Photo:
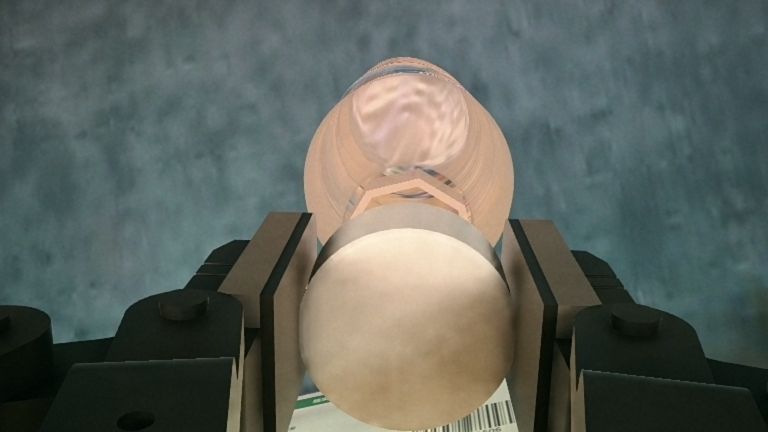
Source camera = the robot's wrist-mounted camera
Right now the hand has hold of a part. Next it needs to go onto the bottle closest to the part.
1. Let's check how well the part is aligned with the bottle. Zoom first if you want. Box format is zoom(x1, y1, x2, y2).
zoom(200, 42, 590, 432)
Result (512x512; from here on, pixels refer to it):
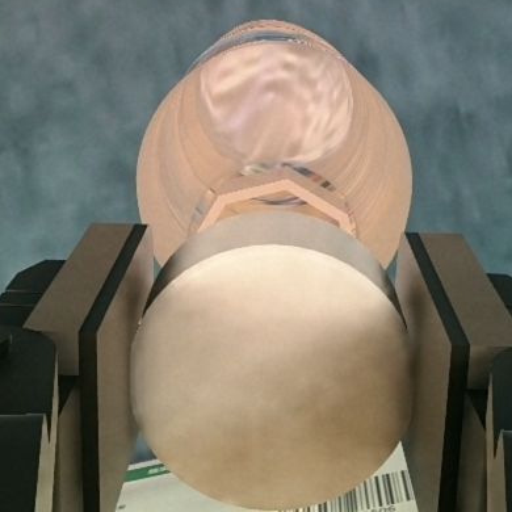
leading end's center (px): [272, 335]
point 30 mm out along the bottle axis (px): [273, 338]
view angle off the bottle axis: 15.2 degrees
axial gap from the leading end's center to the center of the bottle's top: 24.5 mm
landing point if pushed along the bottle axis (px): [272, 278]
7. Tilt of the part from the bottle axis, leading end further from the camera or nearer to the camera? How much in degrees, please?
3.2 degrees nearer
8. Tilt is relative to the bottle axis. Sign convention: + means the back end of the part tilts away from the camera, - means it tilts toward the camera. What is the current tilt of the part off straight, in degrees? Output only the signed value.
+3.2
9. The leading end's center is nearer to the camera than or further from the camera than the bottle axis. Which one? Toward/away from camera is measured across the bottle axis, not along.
further
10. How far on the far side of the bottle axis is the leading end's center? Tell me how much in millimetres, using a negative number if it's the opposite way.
1.6
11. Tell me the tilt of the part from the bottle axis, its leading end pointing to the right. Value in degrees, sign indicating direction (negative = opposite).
0.2
